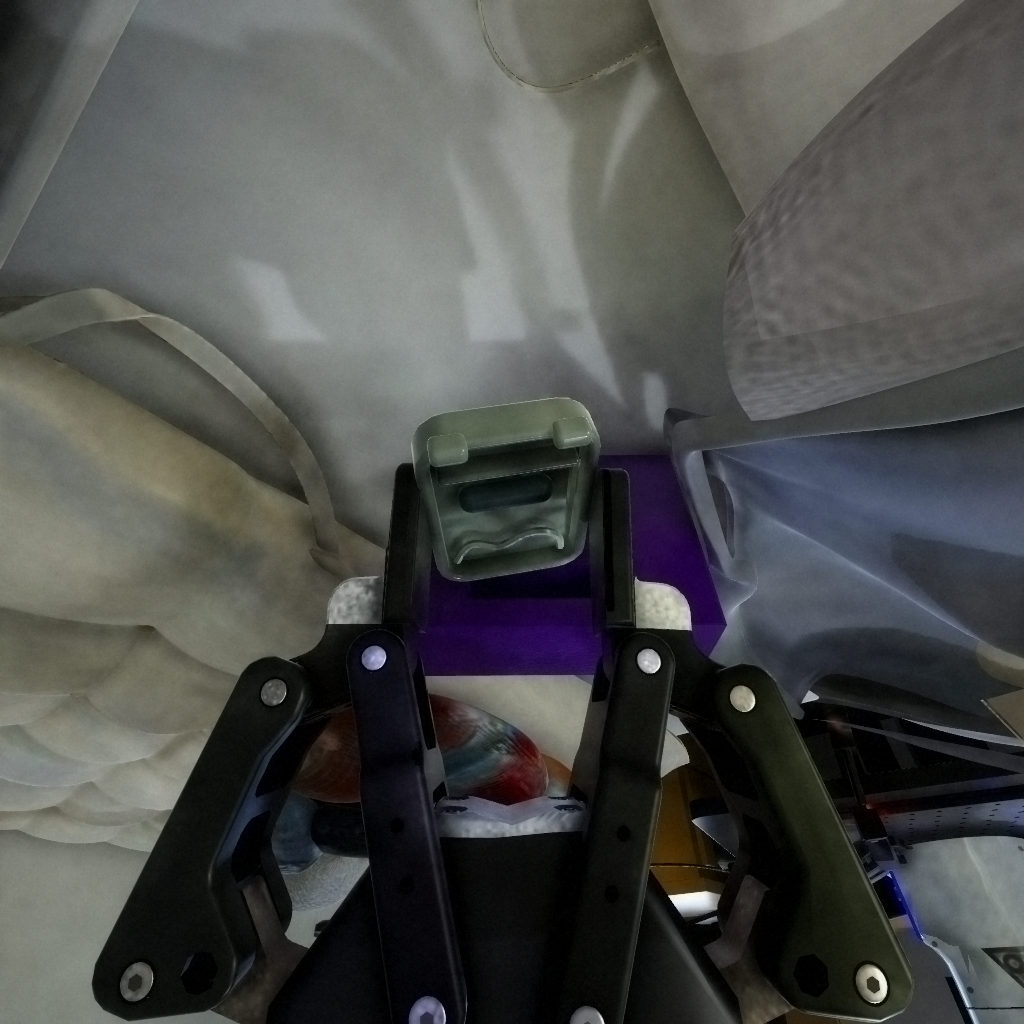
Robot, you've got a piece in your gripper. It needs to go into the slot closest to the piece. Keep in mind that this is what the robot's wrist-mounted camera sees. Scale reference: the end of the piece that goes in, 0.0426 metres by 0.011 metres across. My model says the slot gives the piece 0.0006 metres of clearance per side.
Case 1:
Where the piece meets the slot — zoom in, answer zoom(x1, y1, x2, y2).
zoom(380, 350, 710, 680)
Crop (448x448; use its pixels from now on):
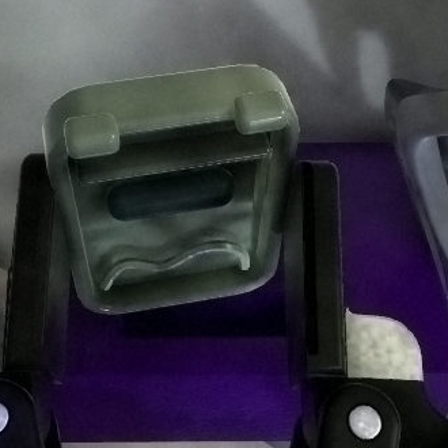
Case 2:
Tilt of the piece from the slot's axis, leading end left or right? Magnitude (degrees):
0.3 degrees right
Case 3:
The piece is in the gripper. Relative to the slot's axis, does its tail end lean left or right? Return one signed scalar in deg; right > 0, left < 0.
-0.3
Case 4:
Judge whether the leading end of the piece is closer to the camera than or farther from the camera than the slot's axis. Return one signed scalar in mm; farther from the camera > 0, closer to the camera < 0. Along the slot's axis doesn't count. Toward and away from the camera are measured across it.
1
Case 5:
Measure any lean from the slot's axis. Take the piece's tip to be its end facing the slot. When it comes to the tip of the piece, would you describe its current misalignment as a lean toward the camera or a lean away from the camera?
Away
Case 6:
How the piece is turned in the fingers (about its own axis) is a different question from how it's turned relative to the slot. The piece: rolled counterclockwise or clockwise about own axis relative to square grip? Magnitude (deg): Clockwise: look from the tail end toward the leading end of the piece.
11.0 degrees counterclockwise
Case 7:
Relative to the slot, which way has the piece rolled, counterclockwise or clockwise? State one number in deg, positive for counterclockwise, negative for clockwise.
10.6
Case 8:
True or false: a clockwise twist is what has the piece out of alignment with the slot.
False
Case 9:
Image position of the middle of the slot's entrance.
(214, 313)
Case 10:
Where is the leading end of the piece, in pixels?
(177, 285)
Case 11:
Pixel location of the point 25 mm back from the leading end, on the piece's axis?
(176, 214)
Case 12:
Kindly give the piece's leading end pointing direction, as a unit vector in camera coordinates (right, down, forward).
[0.01, 0.62, 0.78]
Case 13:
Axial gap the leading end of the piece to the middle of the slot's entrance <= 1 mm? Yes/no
No
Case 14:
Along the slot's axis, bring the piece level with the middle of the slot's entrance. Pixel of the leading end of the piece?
(177, 308)
